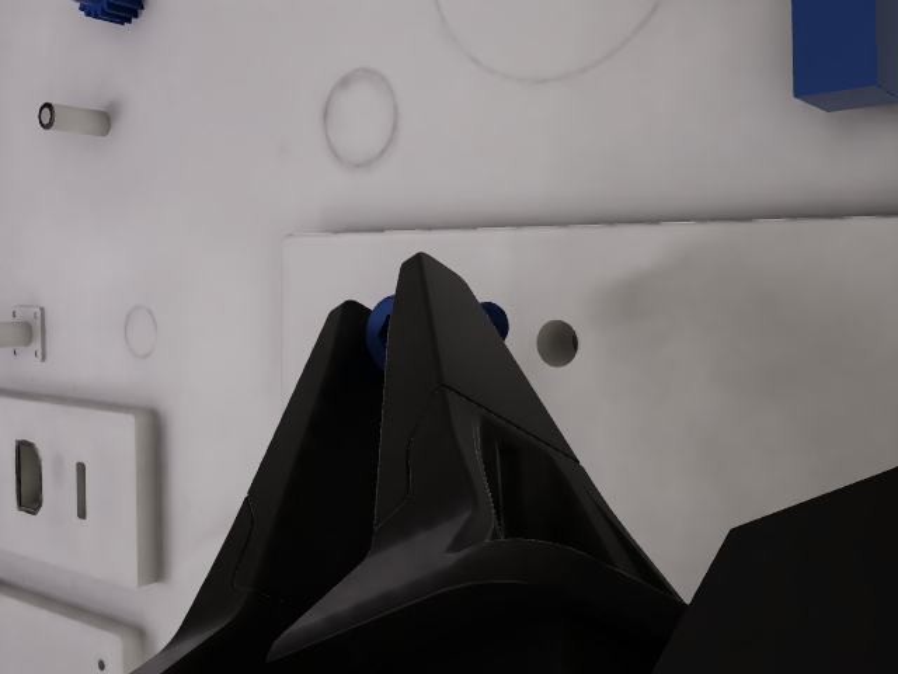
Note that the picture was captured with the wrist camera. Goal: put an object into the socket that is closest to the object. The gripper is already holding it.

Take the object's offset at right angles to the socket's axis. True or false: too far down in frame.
False
